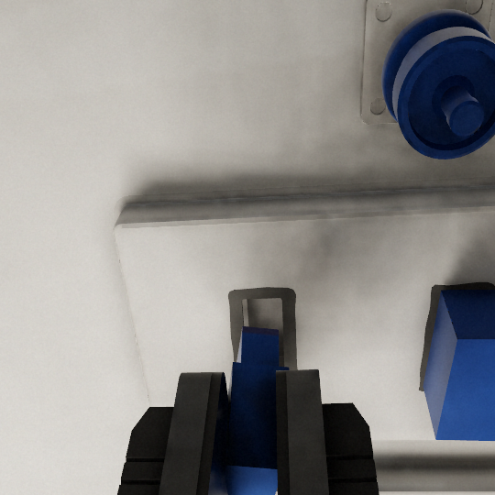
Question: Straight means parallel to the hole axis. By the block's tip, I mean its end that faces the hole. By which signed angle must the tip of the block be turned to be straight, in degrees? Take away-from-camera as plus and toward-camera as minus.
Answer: +14°
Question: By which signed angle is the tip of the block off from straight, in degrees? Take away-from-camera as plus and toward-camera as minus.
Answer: -14°
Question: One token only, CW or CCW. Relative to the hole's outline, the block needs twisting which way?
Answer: CCW
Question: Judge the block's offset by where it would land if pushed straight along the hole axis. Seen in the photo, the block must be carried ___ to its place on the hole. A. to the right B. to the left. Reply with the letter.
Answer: A
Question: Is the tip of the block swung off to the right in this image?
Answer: No.
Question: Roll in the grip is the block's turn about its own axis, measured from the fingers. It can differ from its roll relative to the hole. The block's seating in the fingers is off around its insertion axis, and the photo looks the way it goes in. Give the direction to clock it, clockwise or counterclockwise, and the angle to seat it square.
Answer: counterclockwise, 11°
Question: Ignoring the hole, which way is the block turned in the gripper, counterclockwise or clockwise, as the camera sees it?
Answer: It's turned clockwise in the gripper.
